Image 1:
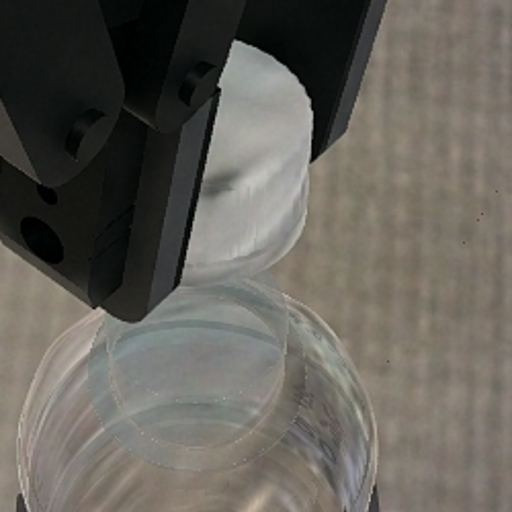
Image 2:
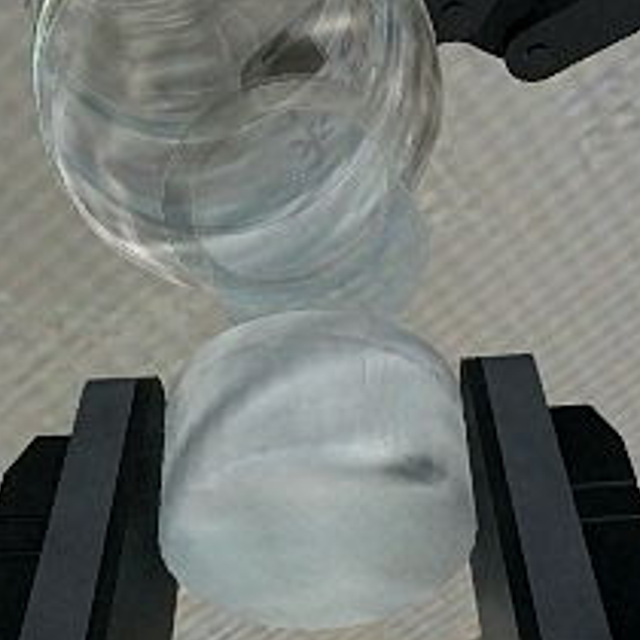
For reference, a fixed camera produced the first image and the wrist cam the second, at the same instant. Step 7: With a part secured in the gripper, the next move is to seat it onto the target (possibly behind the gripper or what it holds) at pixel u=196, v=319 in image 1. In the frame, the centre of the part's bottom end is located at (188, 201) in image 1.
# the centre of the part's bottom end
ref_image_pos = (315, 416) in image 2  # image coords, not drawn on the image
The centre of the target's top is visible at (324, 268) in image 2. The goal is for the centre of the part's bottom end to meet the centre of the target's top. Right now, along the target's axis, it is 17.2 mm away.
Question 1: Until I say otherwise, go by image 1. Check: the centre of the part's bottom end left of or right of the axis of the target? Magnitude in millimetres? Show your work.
Leading end at (188, 201), target at (196, 319)
Gap along the axis ≈ 17.2 mm
Pushed straight on, it lands at (188, 265)
Its miss has a component of 8.2 px left
Scale that way ≈ 7.31 px/mm
Offset = 8.2 / 7.31 = 1.1 mm
=> Left, 1.1 mm
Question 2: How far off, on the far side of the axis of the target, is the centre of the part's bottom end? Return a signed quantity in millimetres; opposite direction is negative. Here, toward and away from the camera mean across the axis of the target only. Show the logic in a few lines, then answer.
Image 1: leading end at (188, 201), target at (196, 319)
Image 2: leading end at (315, 416), target at (324, 268)
Let g be the gap along the axis, d the offset away from image 1's camera, and s the offset to the right in image 1
s ≈ -1.1 mm
In image 1 it looks 15.2 mm out along the axis: 0.45 g + 0.89 d = 15.2
In image 2 it looks -7.4 mm across the axis (right is positive): -0.93 d - 0.36 s = -7.4
Solving: g = 17.2 mm, d = 8.4 mm
=> 8.4
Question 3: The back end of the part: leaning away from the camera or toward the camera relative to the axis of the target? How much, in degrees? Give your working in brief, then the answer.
If it were straight, the part would be seen about 31° from end-on
It's seen about 46° from end-on
Its back end leans 46 - 31 = 15° away from the camera, so its leading end points toward the camera
=> Away, 15 degrees
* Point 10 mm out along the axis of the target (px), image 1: (196, 284)
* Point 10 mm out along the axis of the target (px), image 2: (348, 318)
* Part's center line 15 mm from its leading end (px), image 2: (320, 539)
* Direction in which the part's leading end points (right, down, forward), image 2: [-0.05, -0.72, 0.70]
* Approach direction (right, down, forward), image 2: [-0.26, -0.58, 0.78]
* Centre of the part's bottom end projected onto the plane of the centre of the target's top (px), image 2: (278, 321)
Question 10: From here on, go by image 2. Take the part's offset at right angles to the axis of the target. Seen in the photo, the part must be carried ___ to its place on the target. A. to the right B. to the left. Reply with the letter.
A
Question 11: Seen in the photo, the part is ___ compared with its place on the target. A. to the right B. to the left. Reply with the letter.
B
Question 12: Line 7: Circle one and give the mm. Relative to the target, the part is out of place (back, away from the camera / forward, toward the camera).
Back, away from the camera, 4.4 mm
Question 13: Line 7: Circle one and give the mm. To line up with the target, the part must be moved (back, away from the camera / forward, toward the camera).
Forward, toward the camera, 4.4 mm
